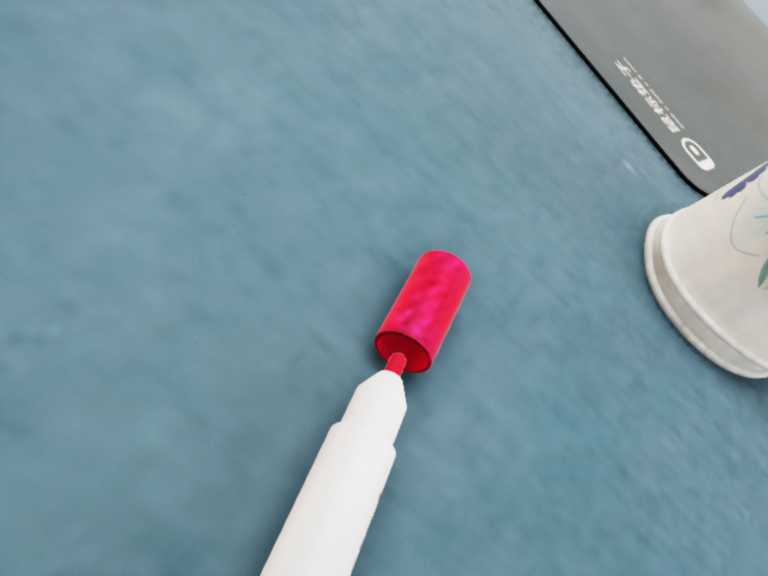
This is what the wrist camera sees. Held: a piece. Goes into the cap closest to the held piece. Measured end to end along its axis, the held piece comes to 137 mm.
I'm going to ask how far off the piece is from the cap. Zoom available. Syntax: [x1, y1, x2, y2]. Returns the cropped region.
[290, 220, 530, 460]
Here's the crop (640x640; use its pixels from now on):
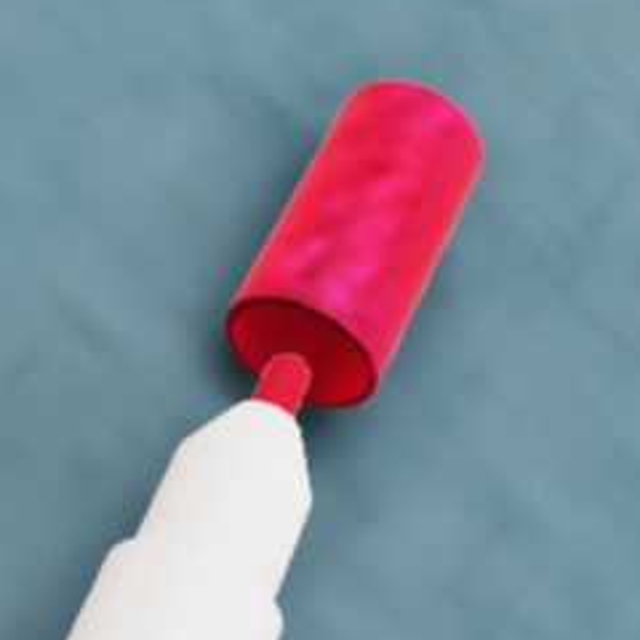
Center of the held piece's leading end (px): [293, 361]
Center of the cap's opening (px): [299, 355]
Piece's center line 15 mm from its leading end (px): [234, 499]
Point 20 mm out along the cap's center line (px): [208, 531]
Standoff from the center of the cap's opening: 5.0 mm
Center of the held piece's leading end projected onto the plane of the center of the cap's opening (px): [314, 319]
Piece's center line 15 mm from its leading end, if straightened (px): [221, 499]
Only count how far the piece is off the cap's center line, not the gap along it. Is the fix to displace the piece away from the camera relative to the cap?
Yes
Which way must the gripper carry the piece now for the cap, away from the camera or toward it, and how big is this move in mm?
Away from the camera, 6.4 mm.
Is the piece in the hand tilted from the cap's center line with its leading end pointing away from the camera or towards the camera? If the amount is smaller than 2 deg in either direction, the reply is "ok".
Away
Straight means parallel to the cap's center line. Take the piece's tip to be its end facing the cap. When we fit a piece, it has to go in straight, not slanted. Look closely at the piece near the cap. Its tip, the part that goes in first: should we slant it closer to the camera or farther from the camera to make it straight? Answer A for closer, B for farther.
A
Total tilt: 5 deg
